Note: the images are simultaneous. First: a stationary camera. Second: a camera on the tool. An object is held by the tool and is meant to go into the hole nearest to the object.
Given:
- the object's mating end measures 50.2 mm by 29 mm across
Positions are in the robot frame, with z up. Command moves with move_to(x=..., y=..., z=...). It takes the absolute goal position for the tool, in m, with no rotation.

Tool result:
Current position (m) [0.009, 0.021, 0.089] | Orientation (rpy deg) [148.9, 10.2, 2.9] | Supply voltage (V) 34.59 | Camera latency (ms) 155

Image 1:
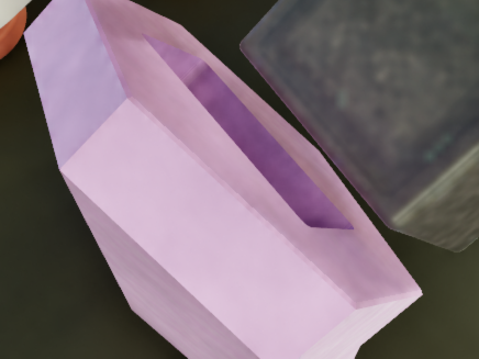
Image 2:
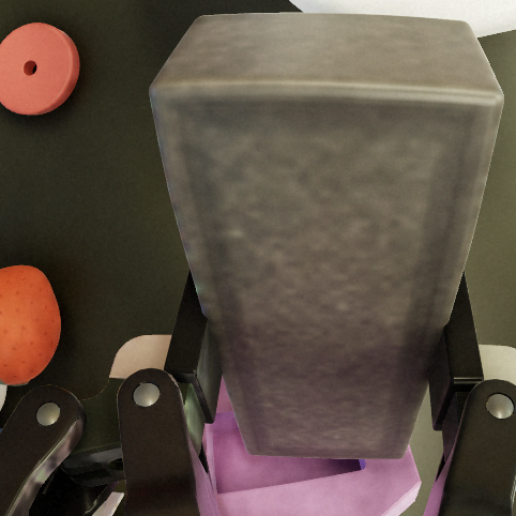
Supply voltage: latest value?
34.59 V
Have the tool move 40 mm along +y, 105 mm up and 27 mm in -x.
move_to(x=-0.018, y=0.061, z=0.194)
